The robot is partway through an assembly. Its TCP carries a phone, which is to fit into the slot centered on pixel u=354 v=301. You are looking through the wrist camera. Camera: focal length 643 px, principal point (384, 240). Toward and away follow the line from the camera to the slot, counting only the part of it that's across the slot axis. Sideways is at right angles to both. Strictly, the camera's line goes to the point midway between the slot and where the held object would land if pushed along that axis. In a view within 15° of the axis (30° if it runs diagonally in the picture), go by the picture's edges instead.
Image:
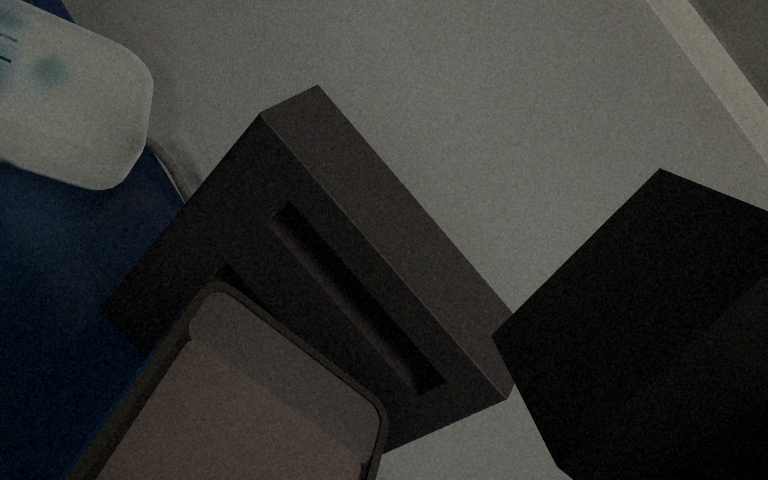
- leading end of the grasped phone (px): (297, 351)
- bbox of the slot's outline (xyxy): [264, 198, 447, 397]
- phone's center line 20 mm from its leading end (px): (276, 396)
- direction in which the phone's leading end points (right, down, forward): [0.21, -0.56, 0.81]
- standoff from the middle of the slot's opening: 17.9 mm
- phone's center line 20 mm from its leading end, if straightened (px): (261, 389)
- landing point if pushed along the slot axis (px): (325, 321)
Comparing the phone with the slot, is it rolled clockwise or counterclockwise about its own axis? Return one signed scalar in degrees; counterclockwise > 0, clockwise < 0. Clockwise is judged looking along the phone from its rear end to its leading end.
1
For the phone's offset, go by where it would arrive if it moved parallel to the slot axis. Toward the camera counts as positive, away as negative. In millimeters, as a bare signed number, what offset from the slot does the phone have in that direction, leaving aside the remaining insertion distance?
-17.2
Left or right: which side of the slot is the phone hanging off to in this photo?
left
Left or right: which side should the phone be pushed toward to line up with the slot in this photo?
right
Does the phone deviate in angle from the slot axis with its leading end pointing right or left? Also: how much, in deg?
14° left
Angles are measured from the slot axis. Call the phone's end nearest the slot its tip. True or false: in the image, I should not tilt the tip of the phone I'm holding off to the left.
True
